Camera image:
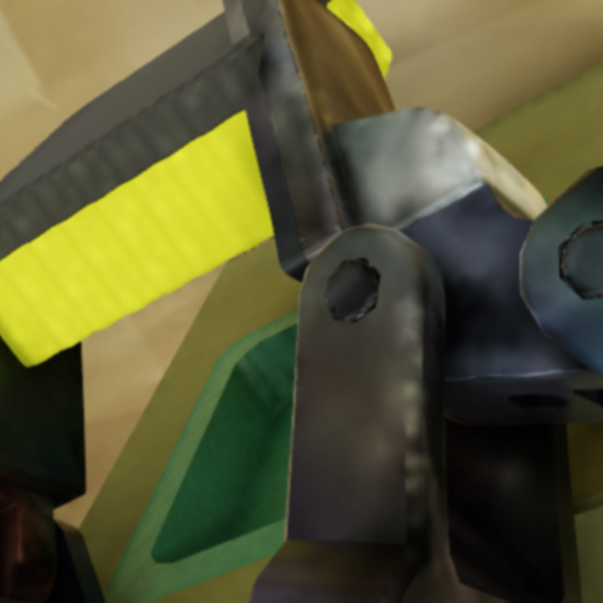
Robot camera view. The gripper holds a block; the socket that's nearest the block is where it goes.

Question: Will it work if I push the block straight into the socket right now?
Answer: No. Shift the block 0.0027 m to the far side. Then push it straight in.
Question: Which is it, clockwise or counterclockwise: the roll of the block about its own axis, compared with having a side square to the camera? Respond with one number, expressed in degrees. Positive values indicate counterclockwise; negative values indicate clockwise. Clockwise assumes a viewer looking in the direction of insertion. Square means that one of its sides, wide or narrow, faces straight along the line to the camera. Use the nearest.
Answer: -27
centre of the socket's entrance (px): (343, 380)
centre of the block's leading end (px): (220, 202)
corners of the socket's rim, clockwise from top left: (241, 350), (513, 216), (511, 428), (139, 576)
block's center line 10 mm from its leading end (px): (177, 143)
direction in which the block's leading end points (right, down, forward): [0.58, 0.81, 0.09]
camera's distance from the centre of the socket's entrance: 15.0 cm
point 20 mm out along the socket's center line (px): (261, 265)
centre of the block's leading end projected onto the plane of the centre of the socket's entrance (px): (350, 384)
